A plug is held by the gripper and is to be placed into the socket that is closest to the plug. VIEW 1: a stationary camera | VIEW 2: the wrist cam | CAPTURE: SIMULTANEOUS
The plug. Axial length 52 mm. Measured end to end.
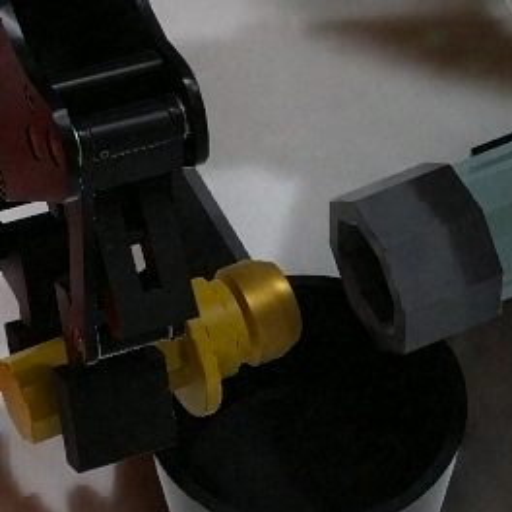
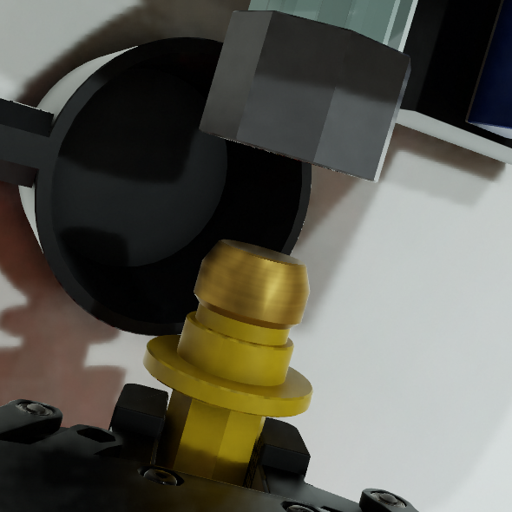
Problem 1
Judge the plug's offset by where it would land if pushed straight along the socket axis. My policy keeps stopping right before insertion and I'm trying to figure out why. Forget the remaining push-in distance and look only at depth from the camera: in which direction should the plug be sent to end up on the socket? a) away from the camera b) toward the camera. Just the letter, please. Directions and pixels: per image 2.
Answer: a
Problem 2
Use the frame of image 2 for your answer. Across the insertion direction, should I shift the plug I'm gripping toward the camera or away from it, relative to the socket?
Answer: I should shift it away from the camera.
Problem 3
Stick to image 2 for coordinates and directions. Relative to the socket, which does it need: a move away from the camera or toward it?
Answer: away
